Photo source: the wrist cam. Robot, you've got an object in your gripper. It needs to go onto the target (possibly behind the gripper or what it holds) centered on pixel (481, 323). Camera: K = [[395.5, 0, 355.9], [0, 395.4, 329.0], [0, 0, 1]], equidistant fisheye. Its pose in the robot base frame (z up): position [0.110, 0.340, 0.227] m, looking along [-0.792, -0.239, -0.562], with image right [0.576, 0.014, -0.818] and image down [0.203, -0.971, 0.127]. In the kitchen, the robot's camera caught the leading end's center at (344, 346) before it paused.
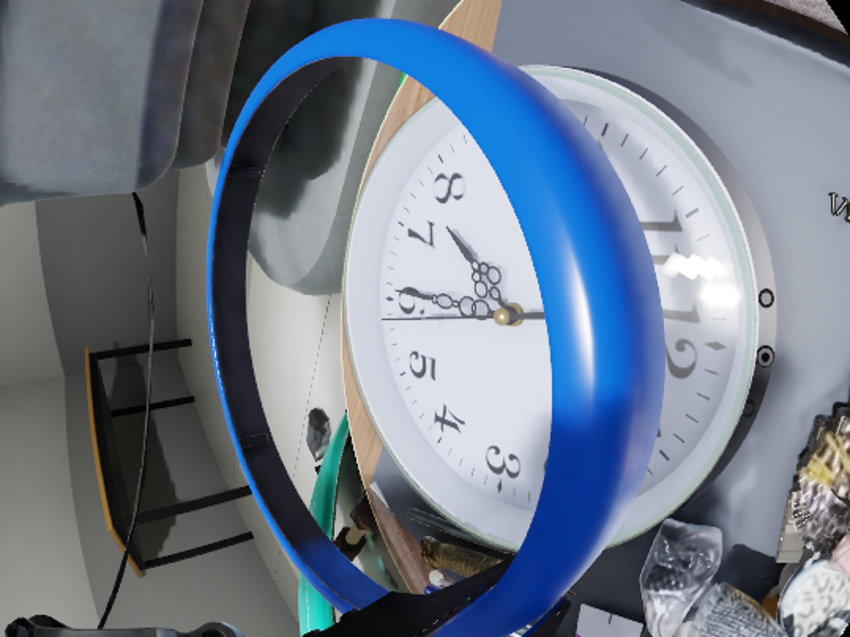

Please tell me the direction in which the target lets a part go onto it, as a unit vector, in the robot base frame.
[0.00, 0.00, -1.00]
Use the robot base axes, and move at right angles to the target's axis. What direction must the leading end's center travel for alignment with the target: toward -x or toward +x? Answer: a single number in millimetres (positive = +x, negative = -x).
33
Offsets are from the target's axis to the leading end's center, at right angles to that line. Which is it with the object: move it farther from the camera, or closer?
Move it closer to the camera, 35 mm.
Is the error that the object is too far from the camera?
Yes
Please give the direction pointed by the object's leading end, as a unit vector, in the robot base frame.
[0.00, 0.00, -1.00]
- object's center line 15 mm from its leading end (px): (313, 352)
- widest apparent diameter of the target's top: 494 px
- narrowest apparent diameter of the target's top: 411 px
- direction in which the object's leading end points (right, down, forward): [0.82, -0.13, 0.56]
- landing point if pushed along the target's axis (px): (426, 331)
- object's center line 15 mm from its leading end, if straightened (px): (313, 352)
